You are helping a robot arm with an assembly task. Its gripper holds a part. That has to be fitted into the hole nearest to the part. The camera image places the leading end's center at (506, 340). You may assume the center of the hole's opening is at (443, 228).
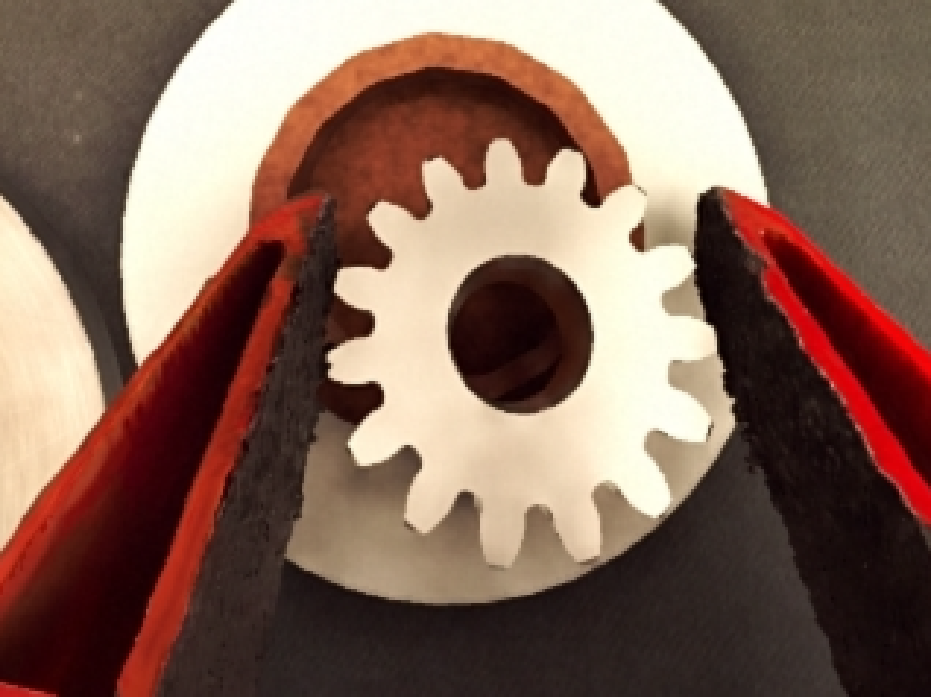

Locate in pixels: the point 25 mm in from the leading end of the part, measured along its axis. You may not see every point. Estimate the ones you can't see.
(519, 330)

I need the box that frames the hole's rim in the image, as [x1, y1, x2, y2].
[284, 67, 606, 404]

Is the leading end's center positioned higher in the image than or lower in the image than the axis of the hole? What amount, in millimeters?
lower, 14 mm

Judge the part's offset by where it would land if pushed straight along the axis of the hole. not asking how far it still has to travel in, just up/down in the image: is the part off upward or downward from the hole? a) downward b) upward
a

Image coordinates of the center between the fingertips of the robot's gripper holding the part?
(511, 258)

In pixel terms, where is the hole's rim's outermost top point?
(442, 66)

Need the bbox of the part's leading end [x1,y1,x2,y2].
[352, 186, 663, 525]

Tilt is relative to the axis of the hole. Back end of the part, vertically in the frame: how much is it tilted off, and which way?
13°, up

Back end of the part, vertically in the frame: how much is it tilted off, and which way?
13°, up

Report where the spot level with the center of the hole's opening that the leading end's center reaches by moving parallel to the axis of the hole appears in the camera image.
(503, 332)

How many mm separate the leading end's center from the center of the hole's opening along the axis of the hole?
Unclear when looking along the axis: roughly 0 to 9 mm. A look from the side would settle it.
